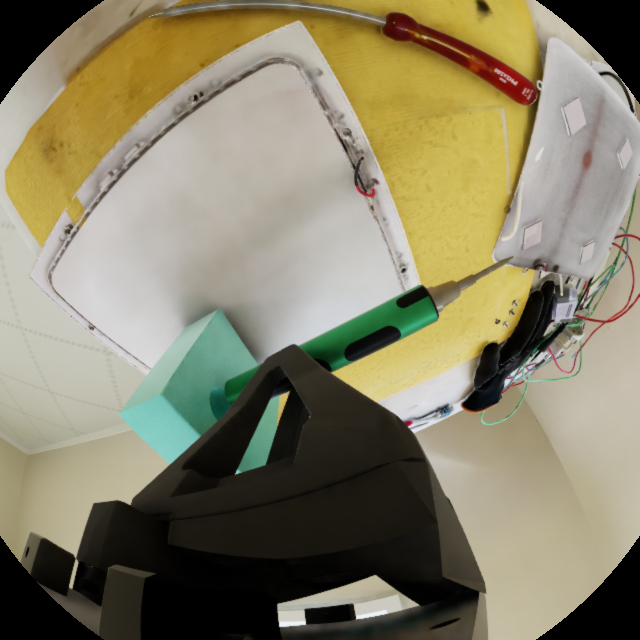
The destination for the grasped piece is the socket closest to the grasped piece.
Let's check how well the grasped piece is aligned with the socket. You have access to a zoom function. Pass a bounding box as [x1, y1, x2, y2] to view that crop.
[200, 310, 370, 480]
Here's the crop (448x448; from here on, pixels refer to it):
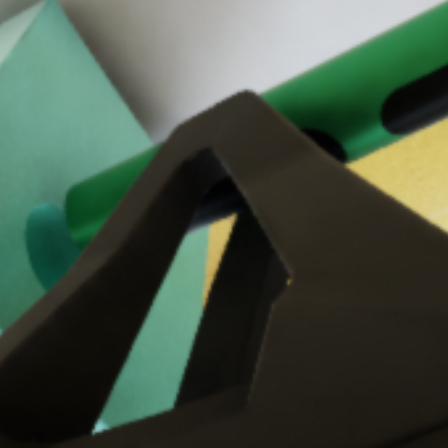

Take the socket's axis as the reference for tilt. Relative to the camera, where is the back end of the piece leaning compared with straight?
Toward the camera

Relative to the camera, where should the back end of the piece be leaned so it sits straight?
Away from the camera

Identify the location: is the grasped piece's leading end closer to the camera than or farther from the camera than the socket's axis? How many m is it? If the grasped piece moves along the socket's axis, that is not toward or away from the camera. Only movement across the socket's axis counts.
0.0064 m farther

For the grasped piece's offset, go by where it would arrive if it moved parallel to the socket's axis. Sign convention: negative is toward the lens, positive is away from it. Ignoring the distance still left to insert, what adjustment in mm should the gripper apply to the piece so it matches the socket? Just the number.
-6.4

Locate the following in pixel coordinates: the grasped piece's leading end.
[91, 224]

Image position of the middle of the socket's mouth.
[61, 255]

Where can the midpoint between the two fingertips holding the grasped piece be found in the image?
[249, 154]

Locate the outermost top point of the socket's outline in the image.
[40, 204]

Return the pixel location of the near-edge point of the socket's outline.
[31, 267]

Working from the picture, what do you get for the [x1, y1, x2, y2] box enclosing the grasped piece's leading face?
[61, 183, 120, 266]

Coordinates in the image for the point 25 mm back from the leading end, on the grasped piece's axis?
[203, 175]

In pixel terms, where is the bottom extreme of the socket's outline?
[83, 306]

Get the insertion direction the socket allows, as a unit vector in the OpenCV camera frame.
[-0.90, 0.42, 0.12]

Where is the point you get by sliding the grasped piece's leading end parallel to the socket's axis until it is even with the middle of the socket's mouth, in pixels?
[72, 232]

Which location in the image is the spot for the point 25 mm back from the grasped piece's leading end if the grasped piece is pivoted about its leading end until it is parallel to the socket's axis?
[209, 175]
